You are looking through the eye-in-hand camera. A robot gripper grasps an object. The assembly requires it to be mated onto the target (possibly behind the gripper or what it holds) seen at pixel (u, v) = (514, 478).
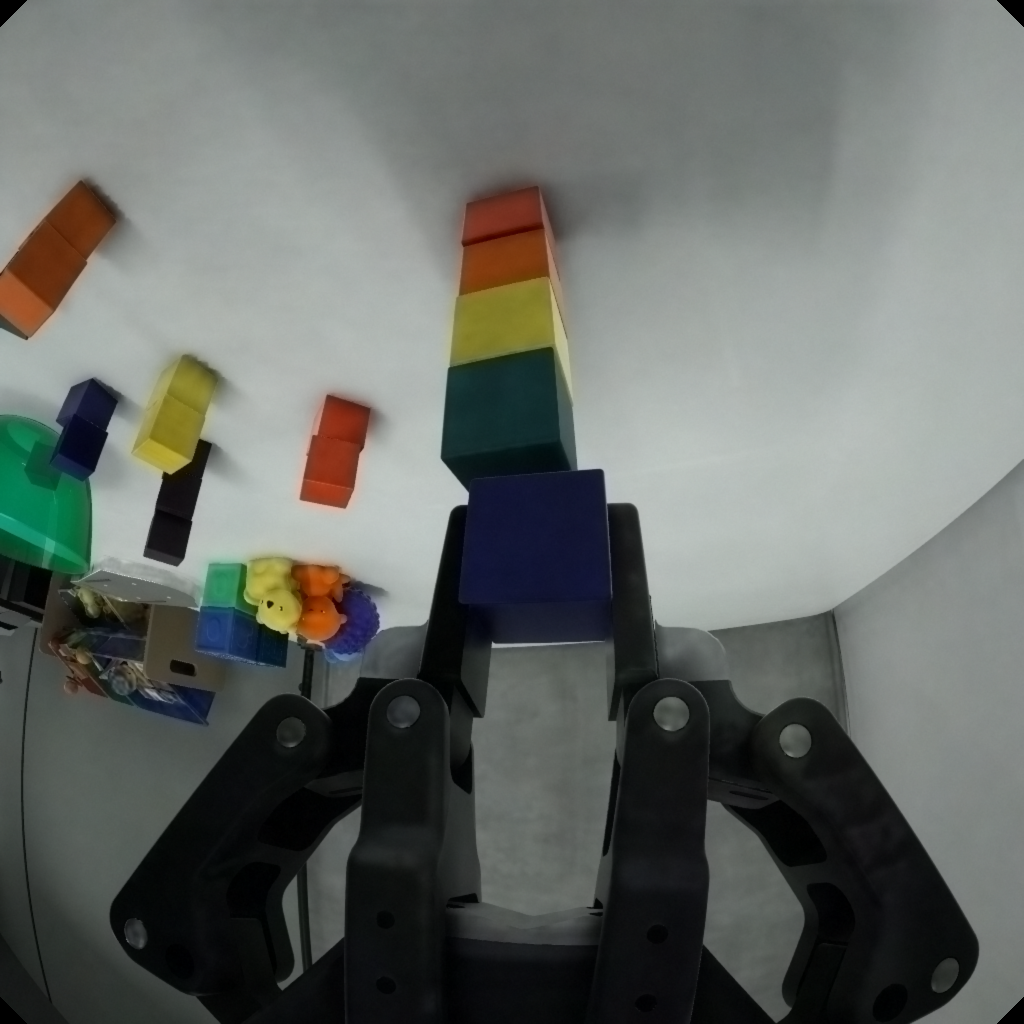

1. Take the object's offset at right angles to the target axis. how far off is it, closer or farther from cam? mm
closer, 2.9 mm

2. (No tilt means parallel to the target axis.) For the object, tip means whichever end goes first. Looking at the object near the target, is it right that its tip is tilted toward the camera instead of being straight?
No

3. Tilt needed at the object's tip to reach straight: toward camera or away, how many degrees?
Toward, 7°

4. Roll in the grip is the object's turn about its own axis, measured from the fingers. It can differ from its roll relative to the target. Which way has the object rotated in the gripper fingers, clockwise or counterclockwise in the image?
Counterclockwise

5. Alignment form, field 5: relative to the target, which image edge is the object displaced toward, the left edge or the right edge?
Right edge

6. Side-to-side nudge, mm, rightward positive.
-6.4 mm

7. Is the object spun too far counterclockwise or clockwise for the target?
Clockwise

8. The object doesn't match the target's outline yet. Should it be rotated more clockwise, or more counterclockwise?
It should be rotated more counterclockwise.

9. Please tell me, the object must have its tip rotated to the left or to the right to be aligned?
To the left.
